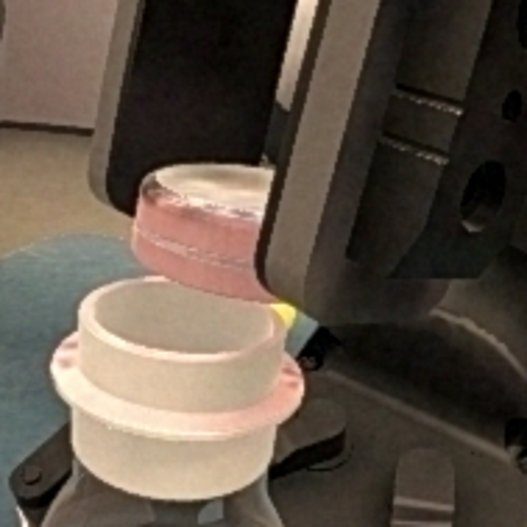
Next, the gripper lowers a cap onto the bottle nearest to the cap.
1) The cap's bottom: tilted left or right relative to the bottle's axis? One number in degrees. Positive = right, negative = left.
-1
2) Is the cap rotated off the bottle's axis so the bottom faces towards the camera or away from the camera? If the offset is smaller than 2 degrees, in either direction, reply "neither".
neither
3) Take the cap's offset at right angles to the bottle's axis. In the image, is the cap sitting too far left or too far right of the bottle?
Right
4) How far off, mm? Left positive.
-7.5 mm
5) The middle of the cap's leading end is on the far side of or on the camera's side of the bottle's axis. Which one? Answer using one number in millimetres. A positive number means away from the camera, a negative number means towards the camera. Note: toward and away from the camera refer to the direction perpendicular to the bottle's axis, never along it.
0.8
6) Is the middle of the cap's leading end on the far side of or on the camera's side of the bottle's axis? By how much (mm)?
0.8 mm to the far side
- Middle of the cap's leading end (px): (254, 258)
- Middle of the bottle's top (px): (183, 311)
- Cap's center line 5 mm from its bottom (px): (261, 217)
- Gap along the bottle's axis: 7.4 mm
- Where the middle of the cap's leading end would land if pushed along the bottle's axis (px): (246, 316)
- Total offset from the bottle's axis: 7.5 mm
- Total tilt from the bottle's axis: 1 degree
